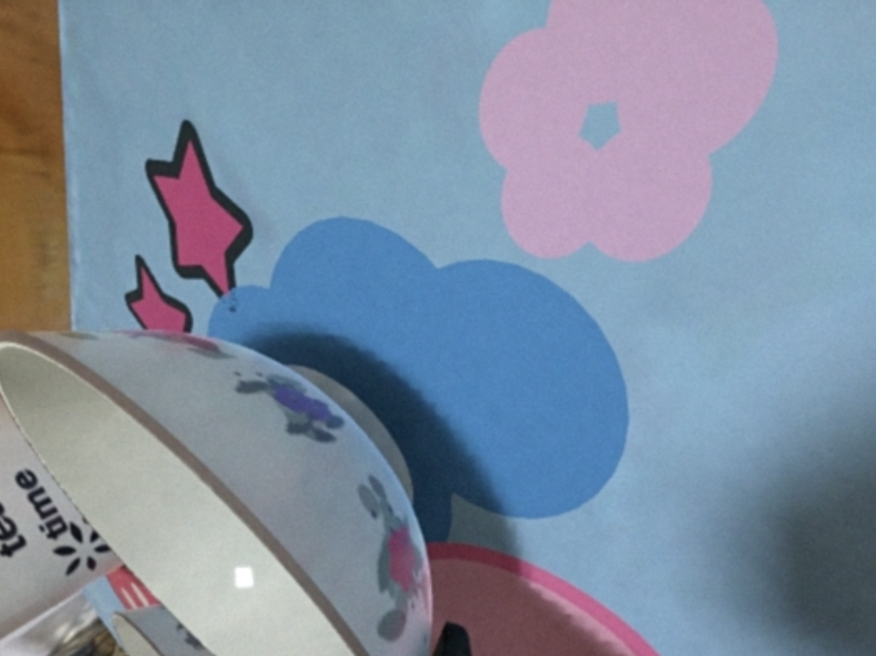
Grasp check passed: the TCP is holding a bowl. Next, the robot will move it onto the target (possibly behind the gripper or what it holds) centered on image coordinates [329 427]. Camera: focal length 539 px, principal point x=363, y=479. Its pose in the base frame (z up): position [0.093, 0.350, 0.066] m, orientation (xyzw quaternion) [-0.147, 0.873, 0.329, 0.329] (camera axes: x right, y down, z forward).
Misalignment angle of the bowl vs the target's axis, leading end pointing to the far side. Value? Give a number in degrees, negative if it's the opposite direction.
-3
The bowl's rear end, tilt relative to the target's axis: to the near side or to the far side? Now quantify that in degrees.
Far side, 3°
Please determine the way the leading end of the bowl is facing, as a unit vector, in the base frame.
[0.07, -0.14, -0.99]
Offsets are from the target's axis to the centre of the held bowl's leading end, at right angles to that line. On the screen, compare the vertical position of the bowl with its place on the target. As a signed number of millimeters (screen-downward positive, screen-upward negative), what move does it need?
-5 mm
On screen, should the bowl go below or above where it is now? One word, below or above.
above
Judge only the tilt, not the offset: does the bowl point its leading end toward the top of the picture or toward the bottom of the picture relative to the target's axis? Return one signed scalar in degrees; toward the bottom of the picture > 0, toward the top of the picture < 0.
-9
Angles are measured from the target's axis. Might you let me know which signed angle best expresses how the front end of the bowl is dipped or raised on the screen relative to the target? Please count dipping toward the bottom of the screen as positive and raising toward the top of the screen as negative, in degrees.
-9°
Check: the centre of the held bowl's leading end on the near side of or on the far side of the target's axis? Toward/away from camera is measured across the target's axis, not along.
Near side
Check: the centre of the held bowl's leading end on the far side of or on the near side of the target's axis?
Near side
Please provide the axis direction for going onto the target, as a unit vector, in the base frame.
[0.00, 0.00, -1.00]
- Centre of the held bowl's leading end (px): x=331, y=452
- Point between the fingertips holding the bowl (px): x=423, y=637
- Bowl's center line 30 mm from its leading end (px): x=219, y=554
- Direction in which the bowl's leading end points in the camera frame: [0.62, -0.61, 0.50]
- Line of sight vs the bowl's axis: 61°
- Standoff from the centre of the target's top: 6 mm
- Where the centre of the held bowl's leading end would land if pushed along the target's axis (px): x=352, y=439
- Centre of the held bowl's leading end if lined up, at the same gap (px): x=309, y=440
